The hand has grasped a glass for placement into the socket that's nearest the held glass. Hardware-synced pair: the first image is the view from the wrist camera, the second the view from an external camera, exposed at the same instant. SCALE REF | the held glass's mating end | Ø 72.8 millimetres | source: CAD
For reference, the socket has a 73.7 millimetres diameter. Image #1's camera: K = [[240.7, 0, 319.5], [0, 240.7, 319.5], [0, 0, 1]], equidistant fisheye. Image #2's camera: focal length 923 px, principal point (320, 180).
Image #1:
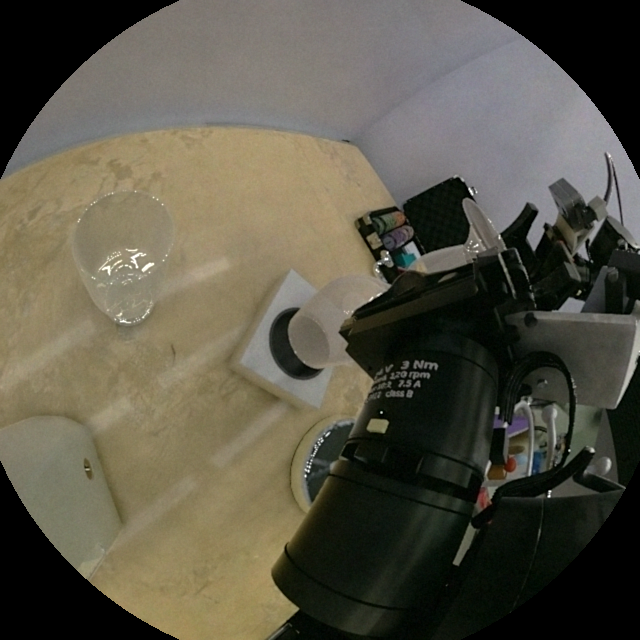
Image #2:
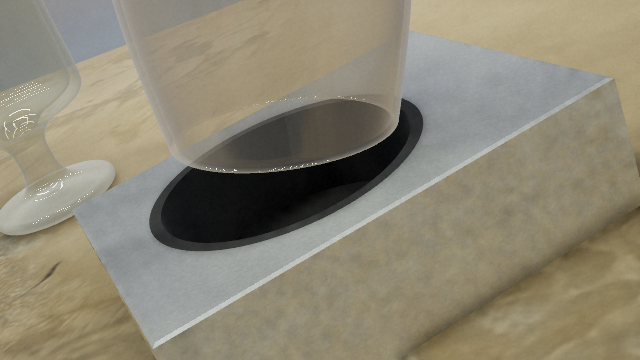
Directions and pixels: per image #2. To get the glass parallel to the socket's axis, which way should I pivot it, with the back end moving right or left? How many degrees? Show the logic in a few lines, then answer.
Leading end at (284, 132)
30 mm back along its center line: (268, 22)
If it were straight, that would be at (241, 31)
The difference has a component of 29.1 px right
At about 3.88 px/mm, that's 29.1 / 3.88 = 7.5 mm
Its back end leans asin(7.5 / 30) = 14° that way, so its leading end points left
Answer: left, 14 deg

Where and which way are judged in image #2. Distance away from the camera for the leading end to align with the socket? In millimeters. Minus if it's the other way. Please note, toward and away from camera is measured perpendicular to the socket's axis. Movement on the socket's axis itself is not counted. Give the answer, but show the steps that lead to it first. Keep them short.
Image #2: leading end at (284, 132), socket at (283, 164)
Image #1: leading end at (310, 340), socket at (301, 343)
Let g be the gap along the axis, d the offset away from image #2's camera, and s the offset to the right in image #2
s ≈ 3.8 mm
In image #2 it looks 8.0 mm out along the axis: 0.92 g + 0.38 d = 8.0
In image #1 it looks 0.7 mm across the axis (down is positive): -0.88 d - 0.48 s = 0.7
Solving: g = 9.9 mm, d = -2.9 mm
Answer: 2.9

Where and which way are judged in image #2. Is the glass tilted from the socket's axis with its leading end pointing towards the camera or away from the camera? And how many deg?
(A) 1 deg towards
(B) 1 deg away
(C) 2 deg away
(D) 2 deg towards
D
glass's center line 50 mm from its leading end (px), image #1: (347, 320)
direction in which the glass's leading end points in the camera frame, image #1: [-0.71, 0.43, 0.56]
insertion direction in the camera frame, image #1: [-0.64, 0.26, 0.73]
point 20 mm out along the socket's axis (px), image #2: (255, 101)
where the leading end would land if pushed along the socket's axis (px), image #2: (297, 163)
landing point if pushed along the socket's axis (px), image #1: (305, 342)

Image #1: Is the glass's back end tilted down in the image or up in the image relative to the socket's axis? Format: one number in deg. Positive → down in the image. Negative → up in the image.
-9

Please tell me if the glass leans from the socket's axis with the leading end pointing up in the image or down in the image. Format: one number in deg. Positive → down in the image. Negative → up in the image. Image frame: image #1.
9
